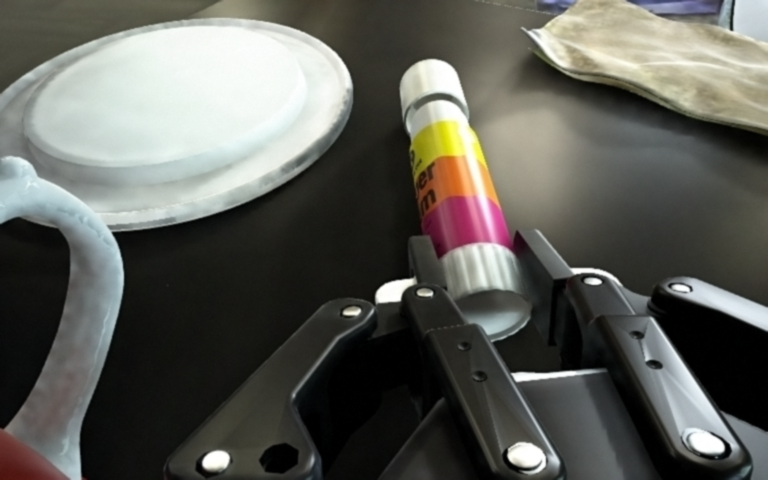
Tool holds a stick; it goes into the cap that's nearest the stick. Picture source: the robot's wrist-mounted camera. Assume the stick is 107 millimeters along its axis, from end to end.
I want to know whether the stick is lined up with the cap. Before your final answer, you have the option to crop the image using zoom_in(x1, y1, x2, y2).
zoom_in(320, 20, 590, 290)
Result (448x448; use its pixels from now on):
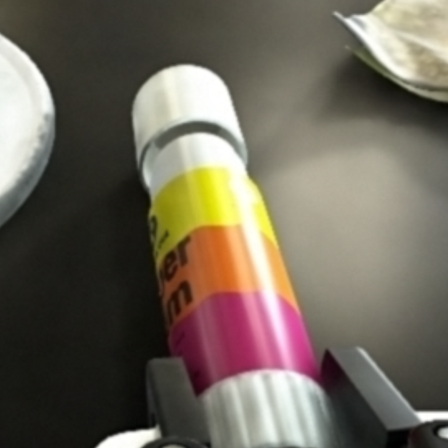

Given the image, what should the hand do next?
Shift the stick 0.0021 m to the far side. Then slide it straight in.

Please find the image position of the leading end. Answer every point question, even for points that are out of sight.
x=194, y=171

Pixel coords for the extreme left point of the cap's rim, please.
x=143, y=177

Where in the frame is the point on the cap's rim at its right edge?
x=242, y=153

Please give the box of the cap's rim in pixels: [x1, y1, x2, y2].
[142, 121, 243, 206]

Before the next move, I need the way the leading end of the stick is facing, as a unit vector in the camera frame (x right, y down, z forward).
[-0.07, -0.72, 0.69]

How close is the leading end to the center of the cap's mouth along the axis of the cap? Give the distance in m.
0.0057 m

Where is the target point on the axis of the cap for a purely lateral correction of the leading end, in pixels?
x=195, y=177
